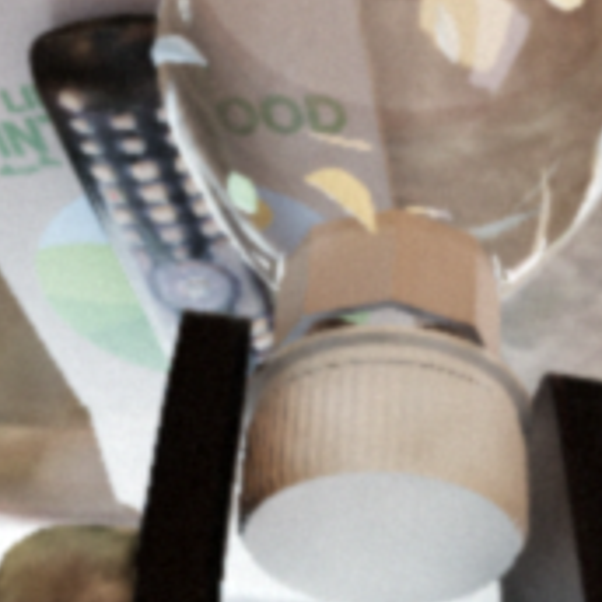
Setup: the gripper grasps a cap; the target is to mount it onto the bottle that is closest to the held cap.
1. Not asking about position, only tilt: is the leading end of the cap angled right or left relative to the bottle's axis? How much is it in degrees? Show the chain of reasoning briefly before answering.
Leading end at [385, 417]
10 mm back along its center line: [382, 498]
If it were straight, that would be at [381, 503]
The difference has a component of 1.7 px right
At about 10.01 px/mm, that's 1.7 / 10.01 = 0.2 mm
Its tail end leans asin(0.2 / 10) = 1° that way, so its leading end points left
Answer: 1° left
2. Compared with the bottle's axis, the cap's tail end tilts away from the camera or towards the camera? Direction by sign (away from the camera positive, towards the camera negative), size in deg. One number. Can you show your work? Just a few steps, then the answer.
If it were straight, the cap would be seen about 60° from end-on
It's seen about 54° from end-on
Its tail end leans 60 - 54 = 6° towards the camera, so its leading end points away from the camera
Answer: -6
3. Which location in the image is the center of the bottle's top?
[385, 366]
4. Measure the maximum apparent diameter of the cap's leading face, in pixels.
292
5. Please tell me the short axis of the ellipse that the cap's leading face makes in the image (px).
173
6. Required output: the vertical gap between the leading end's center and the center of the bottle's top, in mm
6.3
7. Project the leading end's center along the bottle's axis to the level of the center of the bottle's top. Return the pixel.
[388, 366]
